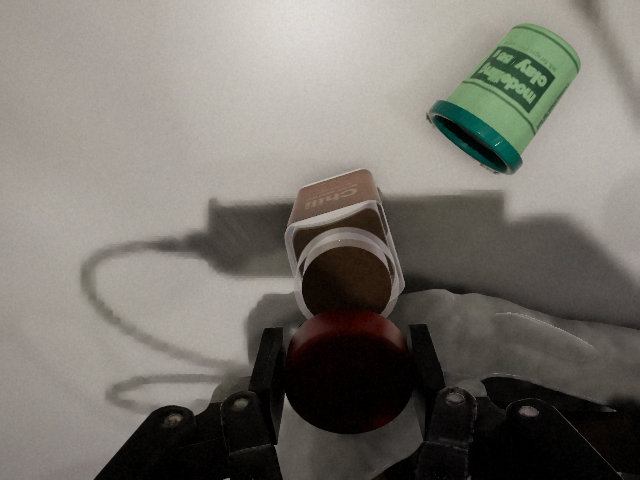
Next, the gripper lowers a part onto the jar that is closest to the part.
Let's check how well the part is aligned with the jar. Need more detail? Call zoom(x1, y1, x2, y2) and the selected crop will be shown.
zoom(220, 160, 540, 480)
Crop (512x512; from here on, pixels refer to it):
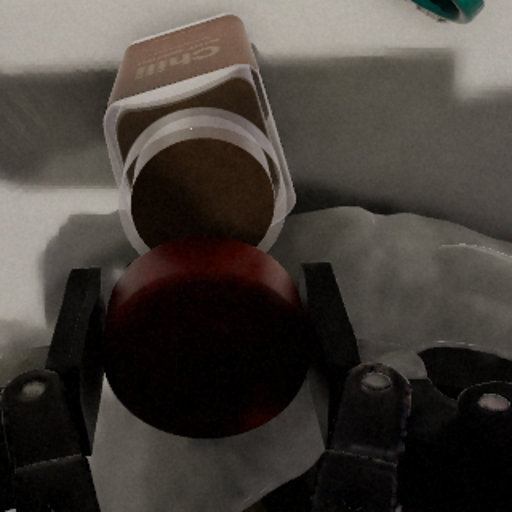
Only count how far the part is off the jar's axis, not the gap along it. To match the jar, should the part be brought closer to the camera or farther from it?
Closer
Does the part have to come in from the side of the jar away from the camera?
Yes
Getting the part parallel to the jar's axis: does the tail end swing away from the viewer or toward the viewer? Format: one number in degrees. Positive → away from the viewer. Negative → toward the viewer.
-4
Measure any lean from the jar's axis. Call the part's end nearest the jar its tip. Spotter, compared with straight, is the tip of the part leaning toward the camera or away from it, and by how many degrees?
Toward the camera, 4°
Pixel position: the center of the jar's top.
(202, 205)
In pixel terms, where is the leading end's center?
(204, 319)
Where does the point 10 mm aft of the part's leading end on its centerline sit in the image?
(205, 347)
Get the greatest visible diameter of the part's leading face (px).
195
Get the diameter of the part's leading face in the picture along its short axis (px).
160
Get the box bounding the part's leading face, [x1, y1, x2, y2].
[107, 235, 302, 395]
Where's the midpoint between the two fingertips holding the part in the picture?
(203, 294)
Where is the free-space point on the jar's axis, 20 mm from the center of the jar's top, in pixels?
(203, 245)
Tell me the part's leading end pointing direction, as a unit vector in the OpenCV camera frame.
[0.04, -0.39, 0.92]
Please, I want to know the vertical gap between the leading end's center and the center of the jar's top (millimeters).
8
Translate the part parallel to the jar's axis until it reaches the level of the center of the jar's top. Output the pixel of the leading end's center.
(203, 301)
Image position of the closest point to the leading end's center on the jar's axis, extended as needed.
(203, 220)
